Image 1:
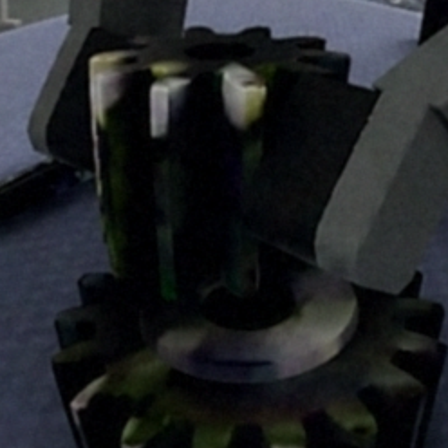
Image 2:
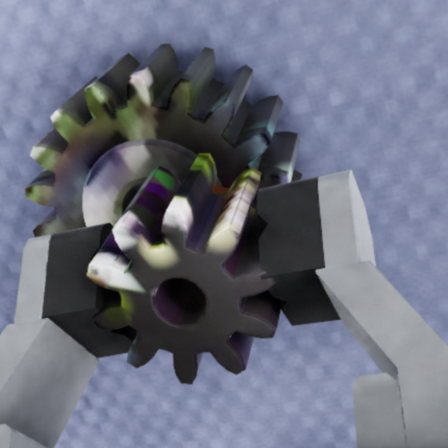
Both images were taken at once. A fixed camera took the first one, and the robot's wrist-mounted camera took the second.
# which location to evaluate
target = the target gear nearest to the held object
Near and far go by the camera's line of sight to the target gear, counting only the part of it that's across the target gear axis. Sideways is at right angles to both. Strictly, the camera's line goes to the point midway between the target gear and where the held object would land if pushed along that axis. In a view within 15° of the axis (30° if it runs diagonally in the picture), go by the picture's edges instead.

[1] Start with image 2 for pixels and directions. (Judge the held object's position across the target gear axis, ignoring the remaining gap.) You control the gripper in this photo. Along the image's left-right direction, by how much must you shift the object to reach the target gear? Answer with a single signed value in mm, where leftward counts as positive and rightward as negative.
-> +10.7 mm
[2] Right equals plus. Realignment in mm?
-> -10.7 mm
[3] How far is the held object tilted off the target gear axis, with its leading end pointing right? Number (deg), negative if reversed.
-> 0.6
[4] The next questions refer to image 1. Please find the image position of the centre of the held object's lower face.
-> [215, 235]
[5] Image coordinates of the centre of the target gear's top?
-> [248, 294]
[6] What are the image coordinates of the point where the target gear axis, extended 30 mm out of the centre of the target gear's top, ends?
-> [259, 49]
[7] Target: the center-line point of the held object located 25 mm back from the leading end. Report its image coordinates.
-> [220, 50]
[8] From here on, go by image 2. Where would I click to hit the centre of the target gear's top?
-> [152, 214]
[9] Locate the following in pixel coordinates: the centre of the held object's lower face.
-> [209, 232]
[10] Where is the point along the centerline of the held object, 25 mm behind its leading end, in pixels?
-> [179, 302]
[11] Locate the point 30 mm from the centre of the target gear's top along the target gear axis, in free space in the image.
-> [105, 295]
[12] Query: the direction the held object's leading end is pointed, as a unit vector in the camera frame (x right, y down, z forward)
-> [0.21, -0.42, 0.88]
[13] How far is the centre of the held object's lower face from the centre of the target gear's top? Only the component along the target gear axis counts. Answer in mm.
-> 2.5 mm
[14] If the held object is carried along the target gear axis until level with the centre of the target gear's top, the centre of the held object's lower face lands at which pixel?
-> [212, 226]
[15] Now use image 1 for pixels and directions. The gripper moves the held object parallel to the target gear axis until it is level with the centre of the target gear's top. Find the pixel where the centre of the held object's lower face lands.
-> [215, 252]
